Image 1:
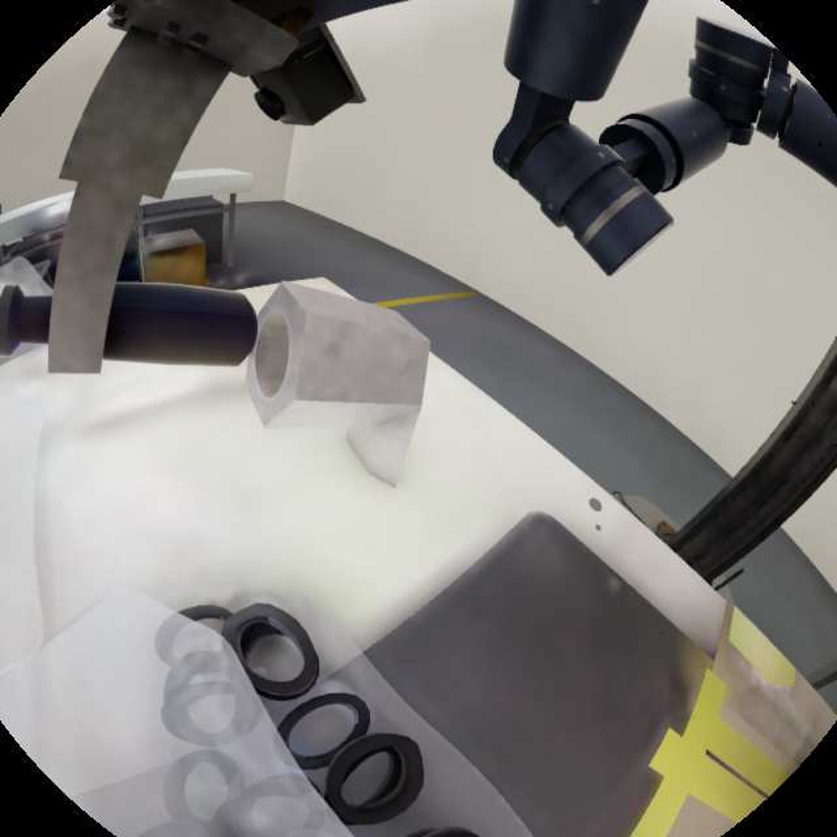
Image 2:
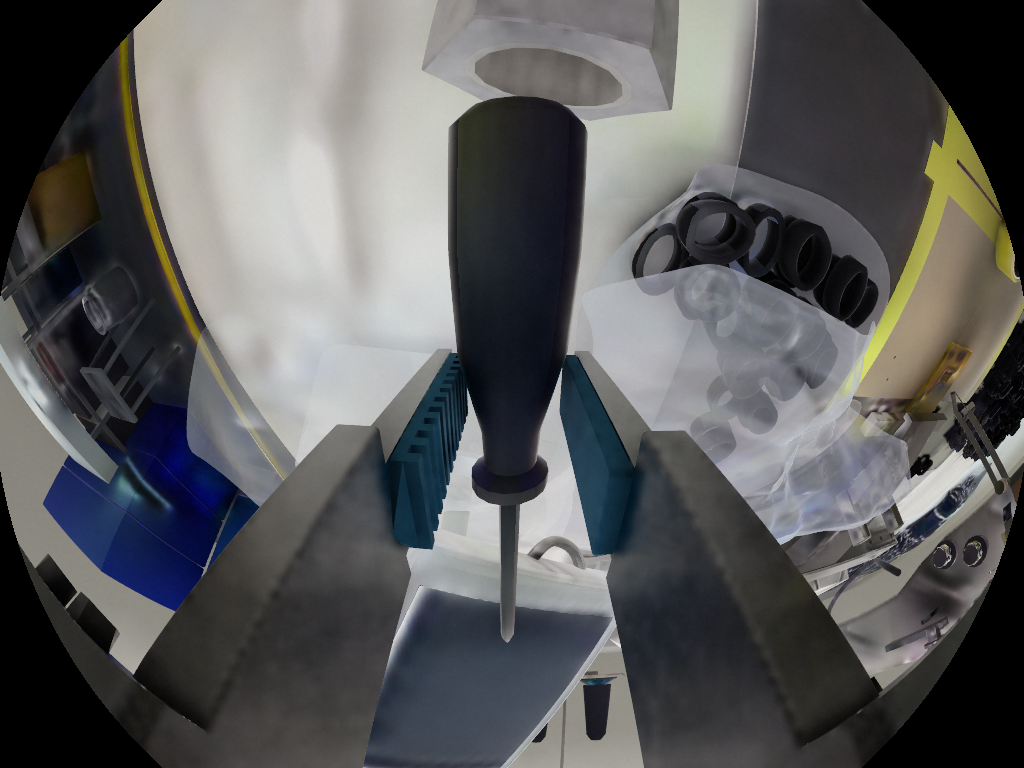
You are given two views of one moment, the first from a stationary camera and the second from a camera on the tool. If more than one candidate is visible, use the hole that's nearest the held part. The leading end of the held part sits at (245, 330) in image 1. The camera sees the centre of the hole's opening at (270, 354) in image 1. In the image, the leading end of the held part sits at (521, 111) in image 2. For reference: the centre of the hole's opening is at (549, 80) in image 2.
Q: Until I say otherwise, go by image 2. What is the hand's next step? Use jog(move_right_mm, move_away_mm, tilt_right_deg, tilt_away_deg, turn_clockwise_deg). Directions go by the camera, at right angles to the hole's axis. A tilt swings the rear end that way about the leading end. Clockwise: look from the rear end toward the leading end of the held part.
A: jog(5.0, 6.0, -7, 1, 0)
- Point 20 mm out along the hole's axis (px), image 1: (222, 349)
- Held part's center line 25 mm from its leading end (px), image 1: (183, 326)
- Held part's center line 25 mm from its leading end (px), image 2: (519, 224)
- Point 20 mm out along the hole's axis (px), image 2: (537, 158)
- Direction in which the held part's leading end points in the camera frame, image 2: [0.02, -0.91, -0.41]
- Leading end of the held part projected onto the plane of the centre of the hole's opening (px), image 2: (528, 66)
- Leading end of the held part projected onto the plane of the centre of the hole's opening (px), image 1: (271, 334)
